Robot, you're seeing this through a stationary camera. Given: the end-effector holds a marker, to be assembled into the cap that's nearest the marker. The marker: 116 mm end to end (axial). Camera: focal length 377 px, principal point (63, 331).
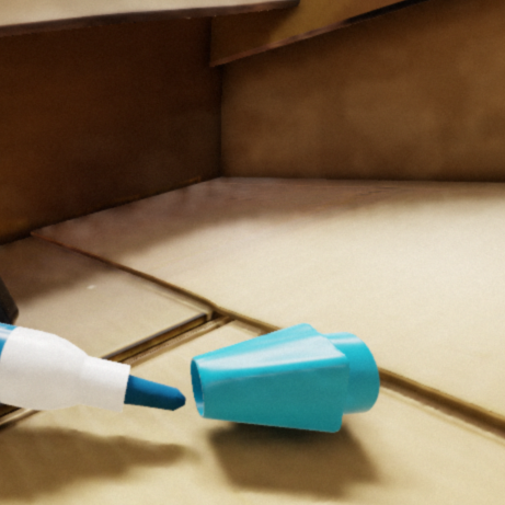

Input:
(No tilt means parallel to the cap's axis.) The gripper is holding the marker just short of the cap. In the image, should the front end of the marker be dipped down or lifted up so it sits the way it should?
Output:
up
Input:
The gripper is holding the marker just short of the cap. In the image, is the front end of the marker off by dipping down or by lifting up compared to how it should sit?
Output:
down
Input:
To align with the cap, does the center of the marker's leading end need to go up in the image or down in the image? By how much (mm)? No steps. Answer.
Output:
2.6 mm up
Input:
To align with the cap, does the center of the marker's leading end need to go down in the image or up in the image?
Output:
up
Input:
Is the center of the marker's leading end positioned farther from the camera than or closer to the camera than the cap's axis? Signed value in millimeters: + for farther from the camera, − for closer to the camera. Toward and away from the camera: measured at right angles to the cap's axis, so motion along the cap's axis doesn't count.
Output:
1.4
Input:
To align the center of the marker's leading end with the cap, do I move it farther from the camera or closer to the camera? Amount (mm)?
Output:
1.4 mm closer
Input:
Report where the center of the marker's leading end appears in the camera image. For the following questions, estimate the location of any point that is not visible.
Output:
(185, 401)
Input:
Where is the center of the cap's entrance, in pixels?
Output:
(196, 387)
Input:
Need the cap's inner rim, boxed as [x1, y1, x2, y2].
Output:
[190, 360, 203, 415]
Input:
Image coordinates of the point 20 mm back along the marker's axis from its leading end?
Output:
(89, 381)
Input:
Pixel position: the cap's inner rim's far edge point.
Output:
(192, 388)
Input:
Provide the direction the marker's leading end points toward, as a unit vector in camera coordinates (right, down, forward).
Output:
[0.96, 0.18, -0.21]
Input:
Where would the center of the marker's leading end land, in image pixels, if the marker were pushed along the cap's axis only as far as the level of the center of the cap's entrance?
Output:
(197, 400)
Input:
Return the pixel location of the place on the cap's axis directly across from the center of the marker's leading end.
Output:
(184, 388)
